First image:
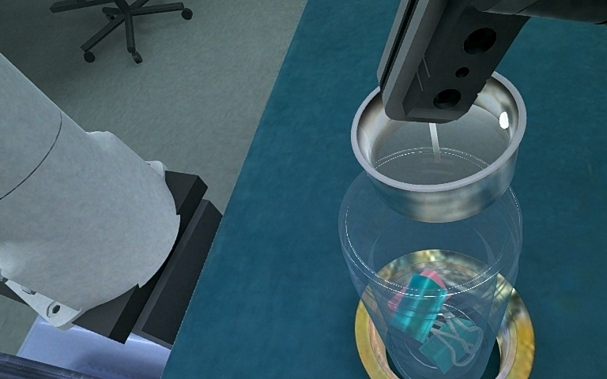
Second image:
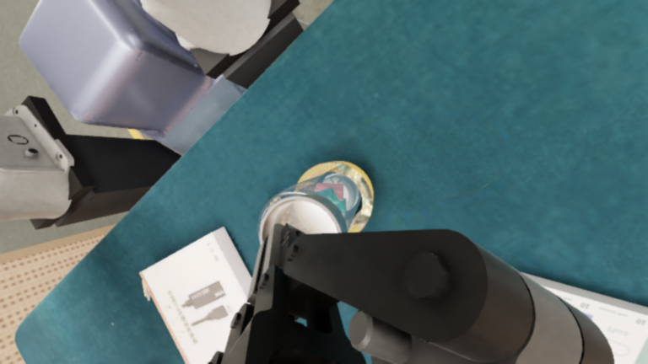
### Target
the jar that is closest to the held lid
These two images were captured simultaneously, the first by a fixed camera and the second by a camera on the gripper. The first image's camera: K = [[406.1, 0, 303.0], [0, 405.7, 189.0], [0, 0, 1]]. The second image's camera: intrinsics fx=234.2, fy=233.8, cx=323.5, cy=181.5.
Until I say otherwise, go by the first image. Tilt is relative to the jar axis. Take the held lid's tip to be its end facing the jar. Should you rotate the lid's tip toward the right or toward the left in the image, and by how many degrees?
Toward the left, 4°
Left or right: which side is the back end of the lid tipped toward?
Left
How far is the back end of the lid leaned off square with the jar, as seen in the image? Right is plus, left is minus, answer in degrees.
-4°
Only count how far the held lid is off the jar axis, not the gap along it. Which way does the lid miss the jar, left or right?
right
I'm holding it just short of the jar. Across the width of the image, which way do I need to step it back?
To the left.
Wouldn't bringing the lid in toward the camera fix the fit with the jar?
Yes
